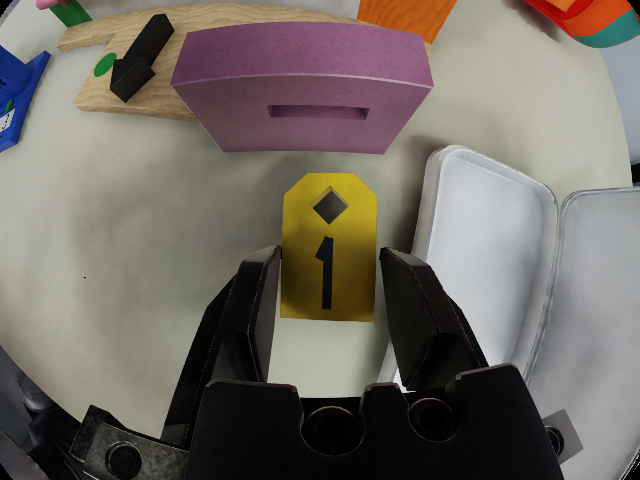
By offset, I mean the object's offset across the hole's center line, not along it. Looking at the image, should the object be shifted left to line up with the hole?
Yes
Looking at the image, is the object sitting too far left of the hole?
No
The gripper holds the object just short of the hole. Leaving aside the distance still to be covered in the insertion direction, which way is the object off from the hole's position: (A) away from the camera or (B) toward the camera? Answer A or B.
A
